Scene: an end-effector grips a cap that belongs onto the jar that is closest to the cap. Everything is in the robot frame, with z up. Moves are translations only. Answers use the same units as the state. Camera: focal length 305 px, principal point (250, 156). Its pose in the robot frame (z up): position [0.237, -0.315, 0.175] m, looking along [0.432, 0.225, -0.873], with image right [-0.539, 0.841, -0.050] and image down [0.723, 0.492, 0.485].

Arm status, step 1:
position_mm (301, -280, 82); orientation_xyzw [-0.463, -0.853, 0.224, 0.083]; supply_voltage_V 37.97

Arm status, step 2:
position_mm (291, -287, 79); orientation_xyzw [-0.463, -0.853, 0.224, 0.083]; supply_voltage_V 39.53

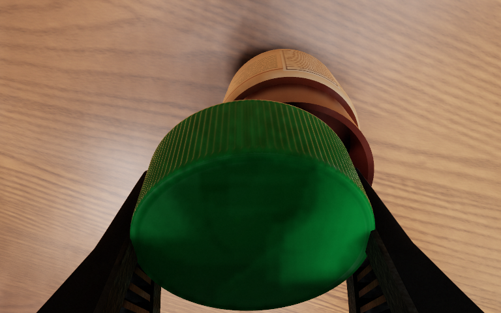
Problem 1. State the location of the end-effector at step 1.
(301, -280, 82)
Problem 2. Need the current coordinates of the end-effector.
(291, -287, 79)
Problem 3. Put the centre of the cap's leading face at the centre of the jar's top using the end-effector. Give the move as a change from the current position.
(-7, 12, -8)
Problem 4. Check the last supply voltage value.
39.53 V
